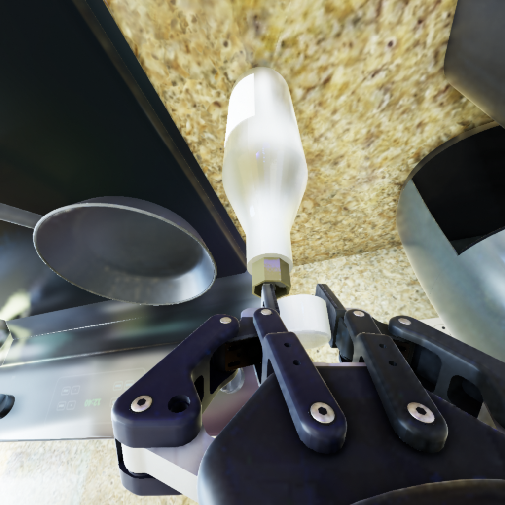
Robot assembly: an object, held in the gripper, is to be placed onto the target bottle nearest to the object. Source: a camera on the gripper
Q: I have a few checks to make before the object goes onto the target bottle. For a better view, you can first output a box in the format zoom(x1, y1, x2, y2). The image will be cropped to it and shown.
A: zoom(230, 200, 380, 350)
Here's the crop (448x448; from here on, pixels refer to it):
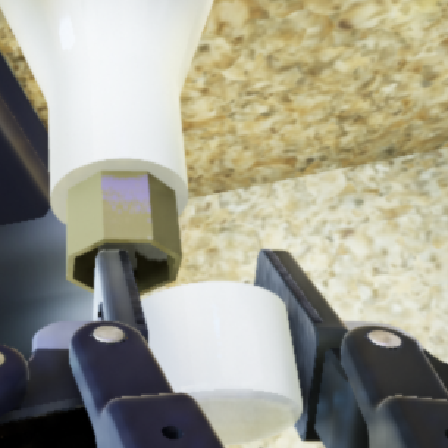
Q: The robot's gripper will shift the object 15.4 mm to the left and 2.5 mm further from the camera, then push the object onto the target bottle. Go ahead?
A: Yes. It's already straight, so go ahead.
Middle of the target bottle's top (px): [123, 268]
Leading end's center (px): [205, 319]
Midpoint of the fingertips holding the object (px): [188, 289]
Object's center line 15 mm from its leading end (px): [214, 396]
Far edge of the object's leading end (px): [205, 351]
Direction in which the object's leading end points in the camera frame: [-0.01, -0.80, 0.61]
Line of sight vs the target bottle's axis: 60°
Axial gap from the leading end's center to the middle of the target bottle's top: 13.9 mm
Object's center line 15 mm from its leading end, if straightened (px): [214, 395]
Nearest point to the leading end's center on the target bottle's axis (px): [126, 330]
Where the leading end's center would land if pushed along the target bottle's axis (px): [197, 257]
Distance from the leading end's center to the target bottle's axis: 15.6 mm
